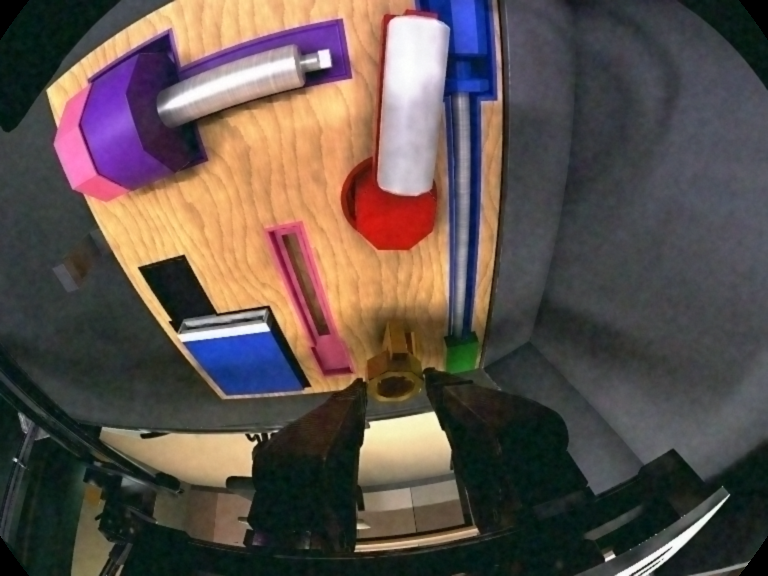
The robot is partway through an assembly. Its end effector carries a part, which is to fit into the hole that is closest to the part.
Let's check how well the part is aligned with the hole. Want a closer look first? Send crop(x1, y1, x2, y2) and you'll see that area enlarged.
crop(310, 260, 460, 410)
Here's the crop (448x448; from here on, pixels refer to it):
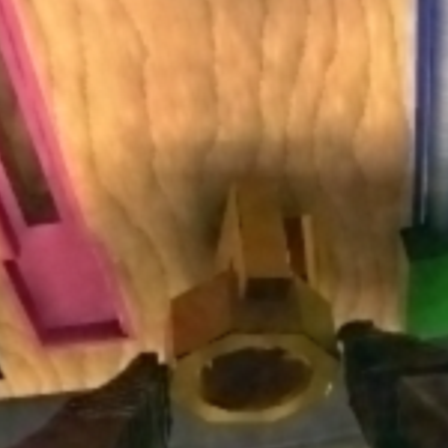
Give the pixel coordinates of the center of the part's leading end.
(237, 247)
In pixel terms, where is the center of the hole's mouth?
(293, 287)
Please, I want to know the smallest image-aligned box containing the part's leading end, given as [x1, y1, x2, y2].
[204, 173, 275, 310]
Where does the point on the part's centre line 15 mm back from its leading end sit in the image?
(245, 315)
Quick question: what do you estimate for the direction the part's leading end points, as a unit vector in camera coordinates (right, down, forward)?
[-0.08, -0.63, 0.78]
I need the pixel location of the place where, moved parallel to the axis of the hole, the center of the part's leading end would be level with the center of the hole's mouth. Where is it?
(236, 243)
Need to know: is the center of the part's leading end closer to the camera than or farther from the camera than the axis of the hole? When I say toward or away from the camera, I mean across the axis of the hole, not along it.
closer
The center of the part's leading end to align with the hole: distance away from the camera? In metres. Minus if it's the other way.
0.0154
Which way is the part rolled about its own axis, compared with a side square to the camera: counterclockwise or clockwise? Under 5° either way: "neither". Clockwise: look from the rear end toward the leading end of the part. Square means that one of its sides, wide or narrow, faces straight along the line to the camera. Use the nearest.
clockwise
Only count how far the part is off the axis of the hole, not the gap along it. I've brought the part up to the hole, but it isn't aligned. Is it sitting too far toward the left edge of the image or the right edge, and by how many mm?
The left edge, 9.0 mm
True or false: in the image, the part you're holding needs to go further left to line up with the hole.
False
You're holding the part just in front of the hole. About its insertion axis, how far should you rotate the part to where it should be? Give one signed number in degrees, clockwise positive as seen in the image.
-15°
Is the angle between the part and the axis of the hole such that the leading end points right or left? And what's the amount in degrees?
1° right
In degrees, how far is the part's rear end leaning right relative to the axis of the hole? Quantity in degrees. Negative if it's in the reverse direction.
-1
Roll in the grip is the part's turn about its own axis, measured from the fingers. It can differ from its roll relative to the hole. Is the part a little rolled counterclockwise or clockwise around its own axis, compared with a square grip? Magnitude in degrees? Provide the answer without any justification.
12° clockwise
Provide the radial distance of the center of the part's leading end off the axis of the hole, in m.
0.0178
